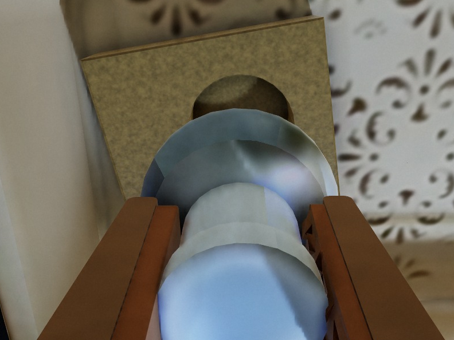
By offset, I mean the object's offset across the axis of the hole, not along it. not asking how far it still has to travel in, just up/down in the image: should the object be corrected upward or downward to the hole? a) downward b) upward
a
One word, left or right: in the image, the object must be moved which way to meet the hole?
right
